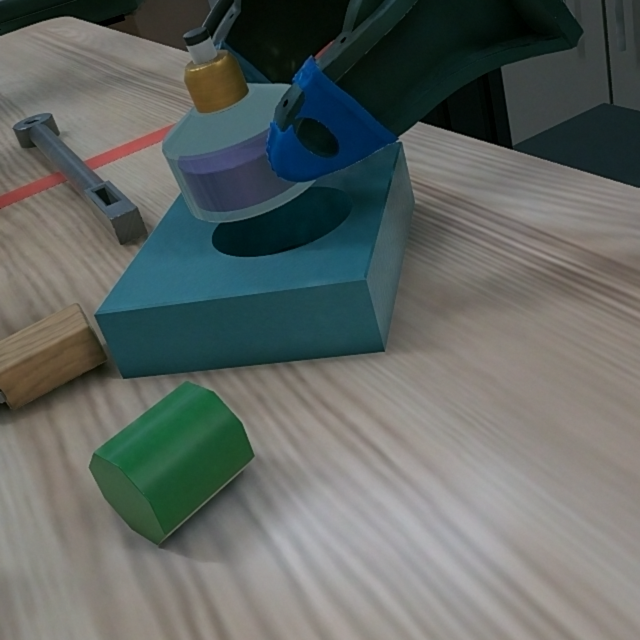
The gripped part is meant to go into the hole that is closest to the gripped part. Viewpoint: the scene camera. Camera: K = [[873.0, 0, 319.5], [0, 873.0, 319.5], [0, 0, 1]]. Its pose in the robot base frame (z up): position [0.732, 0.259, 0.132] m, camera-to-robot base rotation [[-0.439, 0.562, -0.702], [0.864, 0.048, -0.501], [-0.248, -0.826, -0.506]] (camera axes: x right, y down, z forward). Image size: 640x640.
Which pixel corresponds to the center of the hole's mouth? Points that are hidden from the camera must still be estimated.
(281, 219)

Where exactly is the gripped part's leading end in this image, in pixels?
(257, 183)

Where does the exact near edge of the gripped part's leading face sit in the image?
(266, 213)

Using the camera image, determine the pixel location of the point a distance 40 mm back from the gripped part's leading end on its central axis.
(205, 59)

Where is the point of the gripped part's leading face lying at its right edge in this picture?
(325, 157)

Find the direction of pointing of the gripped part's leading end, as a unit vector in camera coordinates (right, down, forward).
[0.32, 0.78, 0.54]

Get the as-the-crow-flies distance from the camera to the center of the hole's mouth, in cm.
27.3 cm

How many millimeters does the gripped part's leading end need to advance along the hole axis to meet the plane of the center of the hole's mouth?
14 mm

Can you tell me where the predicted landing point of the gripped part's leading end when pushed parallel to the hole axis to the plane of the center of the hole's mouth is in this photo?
(270, 224)

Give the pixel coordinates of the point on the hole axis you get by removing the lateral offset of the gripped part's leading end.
(269, 179)

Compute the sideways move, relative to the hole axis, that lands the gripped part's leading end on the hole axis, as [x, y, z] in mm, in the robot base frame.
[-2.9, 2.5, 0.0]

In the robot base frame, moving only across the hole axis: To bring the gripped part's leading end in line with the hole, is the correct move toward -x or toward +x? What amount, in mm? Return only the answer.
-x, 3 mm

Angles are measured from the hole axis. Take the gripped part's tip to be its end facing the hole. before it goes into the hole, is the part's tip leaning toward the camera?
no

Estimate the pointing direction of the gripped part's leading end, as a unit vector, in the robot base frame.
[-0.08, 0.04, -1.00]

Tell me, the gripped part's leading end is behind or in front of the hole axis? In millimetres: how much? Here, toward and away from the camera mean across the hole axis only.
in front, 1 mm
